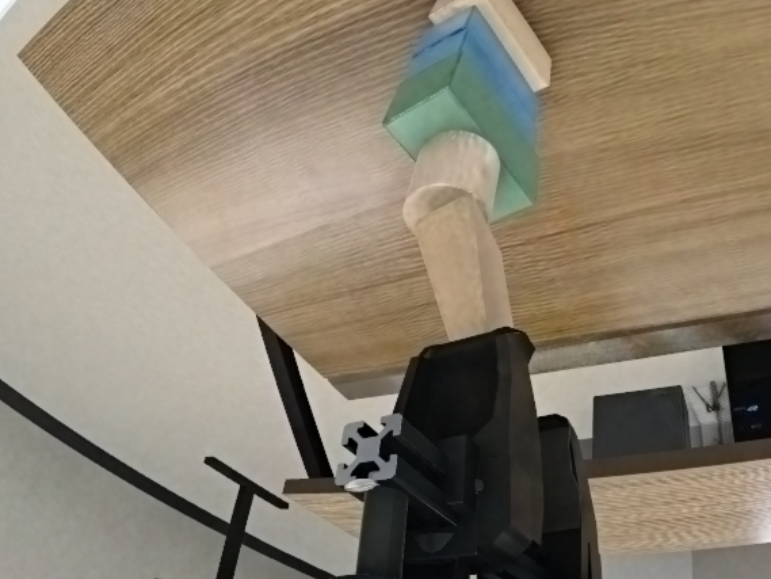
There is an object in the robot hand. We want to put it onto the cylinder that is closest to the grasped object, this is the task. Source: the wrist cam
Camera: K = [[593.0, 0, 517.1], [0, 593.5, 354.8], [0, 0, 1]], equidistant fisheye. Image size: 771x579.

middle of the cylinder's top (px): (445, 218)
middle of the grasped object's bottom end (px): (460, 235)
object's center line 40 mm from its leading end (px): (482, 320)
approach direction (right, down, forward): [0.08, -0.82, 0.56]
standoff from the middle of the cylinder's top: 7.3 mm
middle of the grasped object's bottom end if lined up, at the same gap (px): (442, 233)
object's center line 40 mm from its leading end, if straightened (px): (440, 334)
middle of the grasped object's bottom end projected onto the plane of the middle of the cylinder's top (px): (463, 219)
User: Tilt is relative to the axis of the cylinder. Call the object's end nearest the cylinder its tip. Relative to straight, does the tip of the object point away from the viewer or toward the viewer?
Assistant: away
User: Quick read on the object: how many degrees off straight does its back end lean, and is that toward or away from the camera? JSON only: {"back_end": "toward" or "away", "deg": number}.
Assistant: {"back_end": "toward", "deg": 11}
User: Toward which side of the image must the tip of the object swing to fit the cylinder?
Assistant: Right
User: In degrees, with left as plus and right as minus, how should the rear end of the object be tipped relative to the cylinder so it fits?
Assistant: +15°
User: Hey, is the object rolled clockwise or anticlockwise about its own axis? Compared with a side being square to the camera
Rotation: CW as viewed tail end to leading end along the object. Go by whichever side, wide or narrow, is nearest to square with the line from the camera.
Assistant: anticlockwise
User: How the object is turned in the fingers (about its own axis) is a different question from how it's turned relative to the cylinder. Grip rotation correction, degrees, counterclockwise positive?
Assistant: +3°
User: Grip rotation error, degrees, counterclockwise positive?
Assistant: -3°
